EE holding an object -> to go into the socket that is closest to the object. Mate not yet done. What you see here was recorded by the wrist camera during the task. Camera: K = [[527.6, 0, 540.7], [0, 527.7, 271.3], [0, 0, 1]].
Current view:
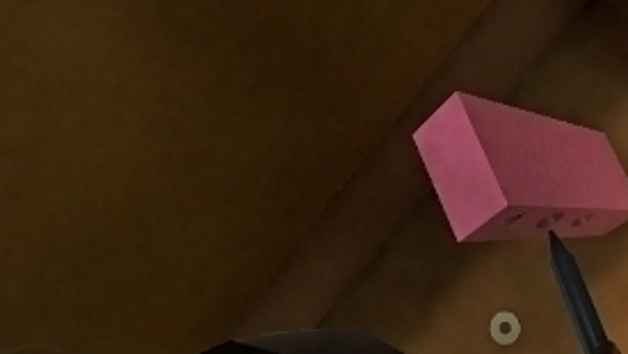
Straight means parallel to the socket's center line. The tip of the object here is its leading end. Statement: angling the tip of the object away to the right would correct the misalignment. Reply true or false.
false

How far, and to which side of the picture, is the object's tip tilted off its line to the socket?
3° to the right

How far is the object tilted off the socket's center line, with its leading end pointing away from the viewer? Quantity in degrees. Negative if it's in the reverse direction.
13

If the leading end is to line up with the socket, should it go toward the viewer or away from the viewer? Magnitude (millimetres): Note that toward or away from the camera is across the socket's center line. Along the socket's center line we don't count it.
Unclear from this view: somewhere between 12.0 mm toward and 2.0 mm away. I'd look again from closer, or from another side.
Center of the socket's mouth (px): (550, 220)
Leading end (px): (550, 230)
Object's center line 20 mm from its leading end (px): (567, 271)
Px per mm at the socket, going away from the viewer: 0.7
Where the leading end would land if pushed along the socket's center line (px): (547, 224)
